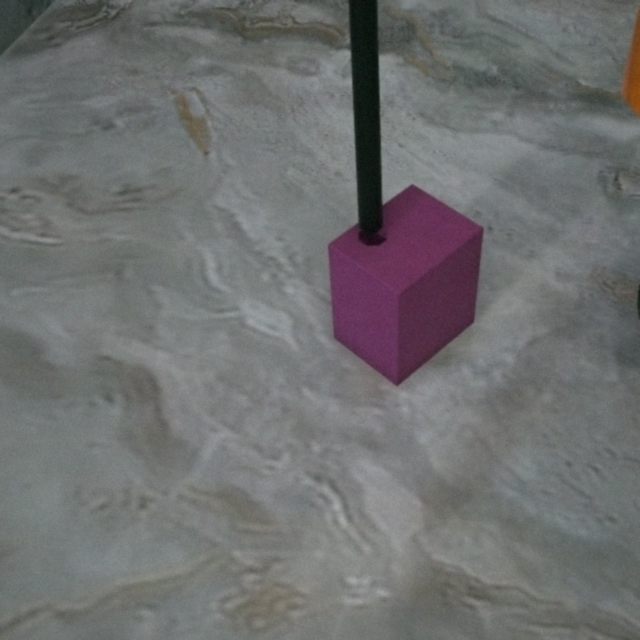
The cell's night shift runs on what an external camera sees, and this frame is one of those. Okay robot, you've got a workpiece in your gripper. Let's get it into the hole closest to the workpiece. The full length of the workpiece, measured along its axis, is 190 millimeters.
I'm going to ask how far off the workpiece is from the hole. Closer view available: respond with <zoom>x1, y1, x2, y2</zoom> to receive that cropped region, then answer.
<zoom>330, 150, 440, 260</zoom>
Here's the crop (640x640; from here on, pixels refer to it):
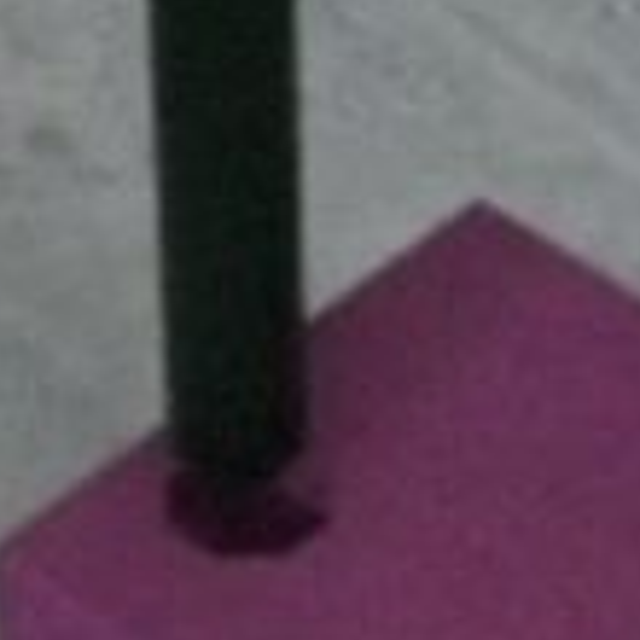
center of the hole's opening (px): (249, 499)
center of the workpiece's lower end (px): (238, 455)
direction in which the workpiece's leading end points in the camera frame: [0.06, 0.75, 0.66]
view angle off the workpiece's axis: 54°
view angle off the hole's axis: 46°
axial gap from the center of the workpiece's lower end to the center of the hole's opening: 0.0018 m
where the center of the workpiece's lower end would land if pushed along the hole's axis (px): (238, 478)
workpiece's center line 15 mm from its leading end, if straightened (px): (235, 256)
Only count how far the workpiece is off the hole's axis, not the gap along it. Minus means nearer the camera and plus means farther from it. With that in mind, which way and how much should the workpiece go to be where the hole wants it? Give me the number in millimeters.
-1.7 mm
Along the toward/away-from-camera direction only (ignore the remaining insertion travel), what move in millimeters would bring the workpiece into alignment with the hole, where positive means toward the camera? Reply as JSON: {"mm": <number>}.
{"mm": 1.7}
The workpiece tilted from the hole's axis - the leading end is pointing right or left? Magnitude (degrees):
1° right
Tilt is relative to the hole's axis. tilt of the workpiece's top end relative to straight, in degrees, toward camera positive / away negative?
-8°
